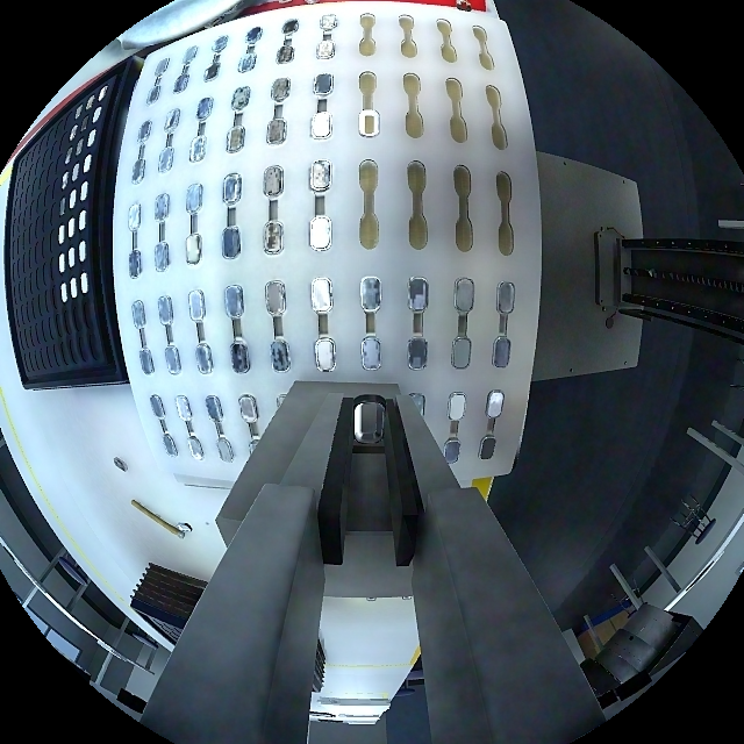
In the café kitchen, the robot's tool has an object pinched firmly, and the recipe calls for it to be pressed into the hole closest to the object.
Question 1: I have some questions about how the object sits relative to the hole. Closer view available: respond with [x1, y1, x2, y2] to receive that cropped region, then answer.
[300, 360, 420, 480]
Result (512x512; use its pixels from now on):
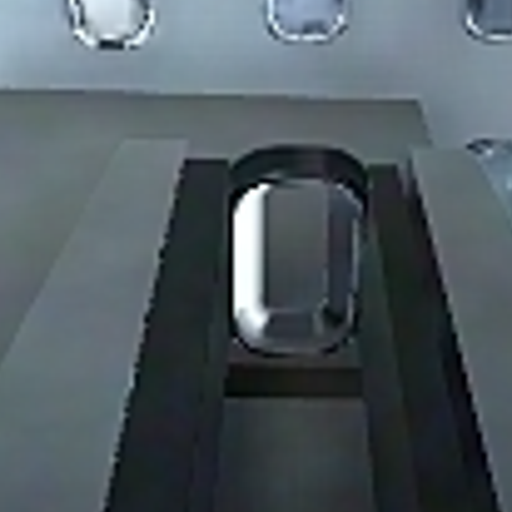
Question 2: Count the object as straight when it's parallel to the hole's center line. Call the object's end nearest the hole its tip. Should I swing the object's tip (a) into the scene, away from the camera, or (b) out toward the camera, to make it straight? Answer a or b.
b
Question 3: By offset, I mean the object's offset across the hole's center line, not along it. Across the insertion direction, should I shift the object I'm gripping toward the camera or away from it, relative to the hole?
I should shift it toward the camera.
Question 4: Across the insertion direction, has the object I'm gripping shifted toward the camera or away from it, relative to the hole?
It has shifted away from the camera.
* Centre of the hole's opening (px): [289, 382]
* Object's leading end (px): [292, 350]
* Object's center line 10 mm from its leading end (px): [296, 232]
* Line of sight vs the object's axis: 47°
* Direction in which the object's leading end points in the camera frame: [-0.03, 0.88, 0.48]
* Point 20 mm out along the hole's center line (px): [299, 100]
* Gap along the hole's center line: 0.001 m
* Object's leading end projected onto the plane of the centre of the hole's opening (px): [291, 364]
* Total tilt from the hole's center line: 11°
